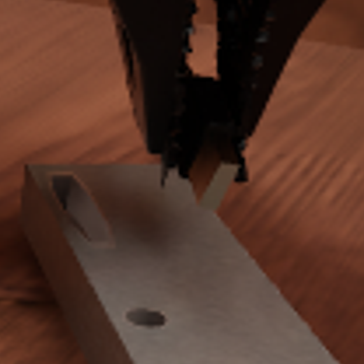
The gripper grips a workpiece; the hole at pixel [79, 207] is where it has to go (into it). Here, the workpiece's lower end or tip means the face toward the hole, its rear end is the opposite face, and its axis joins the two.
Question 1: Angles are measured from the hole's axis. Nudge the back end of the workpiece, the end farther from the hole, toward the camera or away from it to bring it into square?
Away from it
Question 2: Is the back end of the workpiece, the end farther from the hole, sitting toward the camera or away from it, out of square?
Toward the camera
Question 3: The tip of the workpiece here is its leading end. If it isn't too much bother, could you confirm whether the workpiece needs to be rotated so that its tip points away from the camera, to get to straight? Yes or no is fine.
No
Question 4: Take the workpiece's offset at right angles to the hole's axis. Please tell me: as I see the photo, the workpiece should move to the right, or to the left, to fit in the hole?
To the left
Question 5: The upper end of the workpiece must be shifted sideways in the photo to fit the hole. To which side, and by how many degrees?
Left, 13.6°
